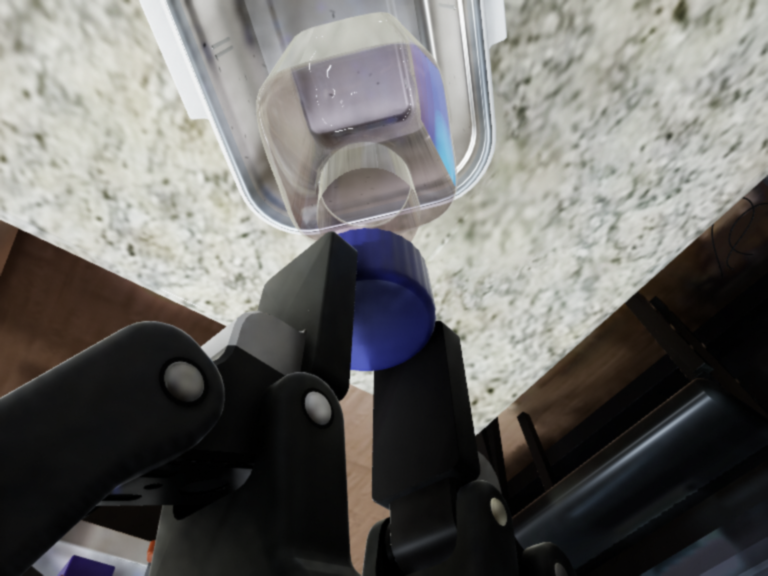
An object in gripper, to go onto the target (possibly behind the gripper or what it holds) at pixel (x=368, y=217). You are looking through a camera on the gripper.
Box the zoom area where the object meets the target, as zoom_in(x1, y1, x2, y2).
zoom_in(210, 110, 510, 410)
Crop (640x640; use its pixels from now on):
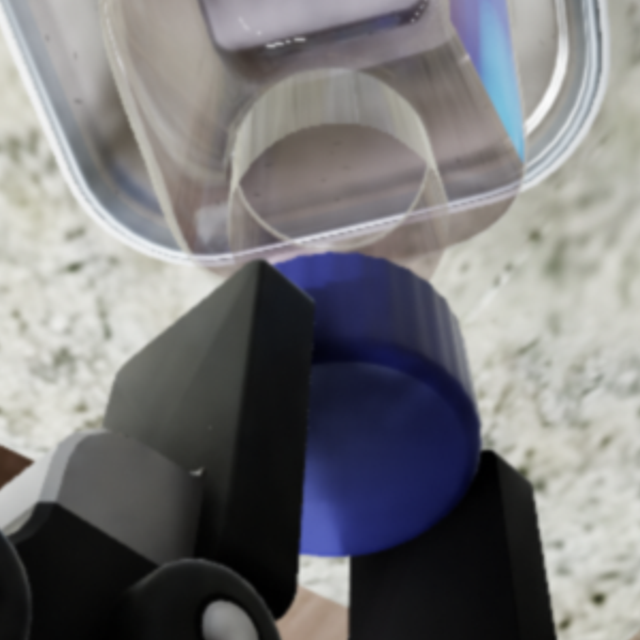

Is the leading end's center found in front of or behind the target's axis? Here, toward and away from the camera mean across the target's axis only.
Behind

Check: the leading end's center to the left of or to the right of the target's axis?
Left

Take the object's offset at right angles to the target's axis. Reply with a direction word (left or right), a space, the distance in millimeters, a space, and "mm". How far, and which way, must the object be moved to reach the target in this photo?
right 2.1 mm

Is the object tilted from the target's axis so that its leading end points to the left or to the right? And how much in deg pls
Left, 0.1°

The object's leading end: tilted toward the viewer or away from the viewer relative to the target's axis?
Toward

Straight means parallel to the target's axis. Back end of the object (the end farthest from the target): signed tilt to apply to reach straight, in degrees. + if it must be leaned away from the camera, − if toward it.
-4.9°

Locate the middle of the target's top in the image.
(339, 229)

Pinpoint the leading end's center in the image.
(332, 367)

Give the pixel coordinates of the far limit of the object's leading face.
(342, 466)

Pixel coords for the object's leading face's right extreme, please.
(466, 355)

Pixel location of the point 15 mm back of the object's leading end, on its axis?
(339, 453)

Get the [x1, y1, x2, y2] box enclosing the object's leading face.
[197, 251, 466, 466]

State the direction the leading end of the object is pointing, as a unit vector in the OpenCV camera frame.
[-0.08, -0.61, 0.79]

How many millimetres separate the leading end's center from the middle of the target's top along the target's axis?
8.6 mm

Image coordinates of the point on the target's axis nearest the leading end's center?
(342, 262)

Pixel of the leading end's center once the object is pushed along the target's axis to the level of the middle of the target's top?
(330, 330)

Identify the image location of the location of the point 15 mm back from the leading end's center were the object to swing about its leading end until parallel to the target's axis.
(338, 443)
